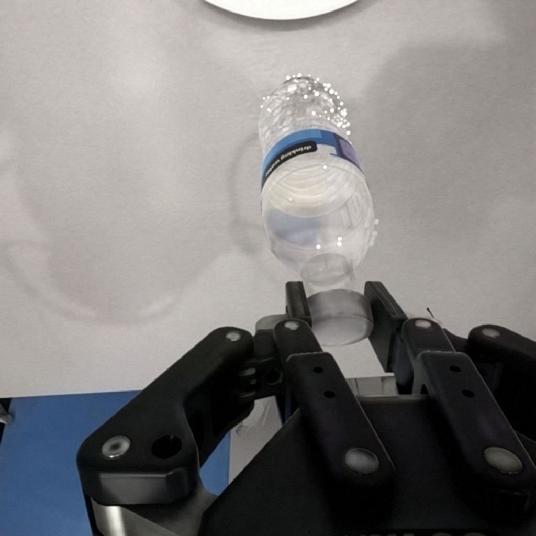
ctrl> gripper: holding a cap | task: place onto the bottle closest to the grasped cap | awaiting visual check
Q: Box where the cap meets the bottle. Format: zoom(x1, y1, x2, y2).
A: zoom(270, 210, 400, 340)
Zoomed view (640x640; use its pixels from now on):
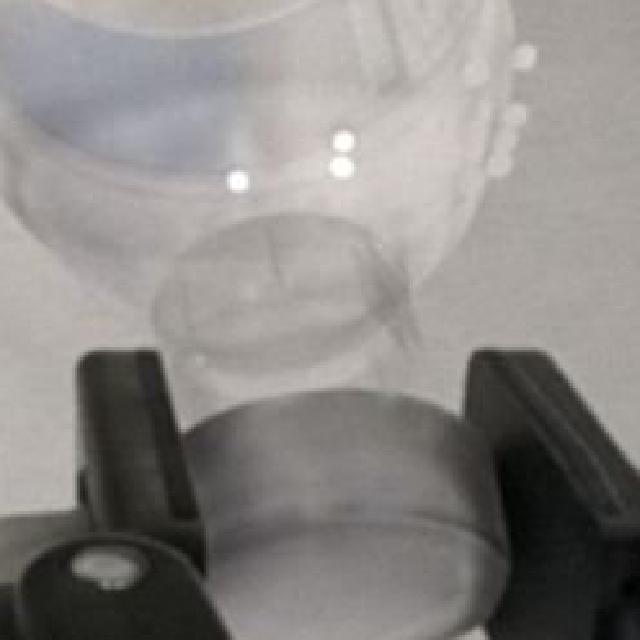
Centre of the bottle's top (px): [292, 376]
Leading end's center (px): [315, 475]
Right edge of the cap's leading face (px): [492, 454]
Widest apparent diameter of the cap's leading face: 351 px
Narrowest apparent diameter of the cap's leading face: 171 px
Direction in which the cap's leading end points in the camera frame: [-0.02, -0.81, 0.58]
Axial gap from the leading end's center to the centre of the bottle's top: 16.1 mm
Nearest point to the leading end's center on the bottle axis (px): [316, 509]
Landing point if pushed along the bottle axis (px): [291, 342]
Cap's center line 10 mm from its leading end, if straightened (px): [331, 568]
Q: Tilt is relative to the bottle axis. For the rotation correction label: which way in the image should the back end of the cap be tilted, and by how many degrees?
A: Right, 2°
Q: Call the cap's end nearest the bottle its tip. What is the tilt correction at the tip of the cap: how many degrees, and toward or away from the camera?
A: 11° away from the camera
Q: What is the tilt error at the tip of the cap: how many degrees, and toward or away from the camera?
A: 11° toward the camera
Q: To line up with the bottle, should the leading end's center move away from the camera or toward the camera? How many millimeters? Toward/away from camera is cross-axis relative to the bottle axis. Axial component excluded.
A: 4.5 mm away
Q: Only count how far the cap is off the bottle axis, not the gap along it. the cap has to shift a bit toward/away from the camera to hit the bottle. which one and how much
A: away, 4.5 mm
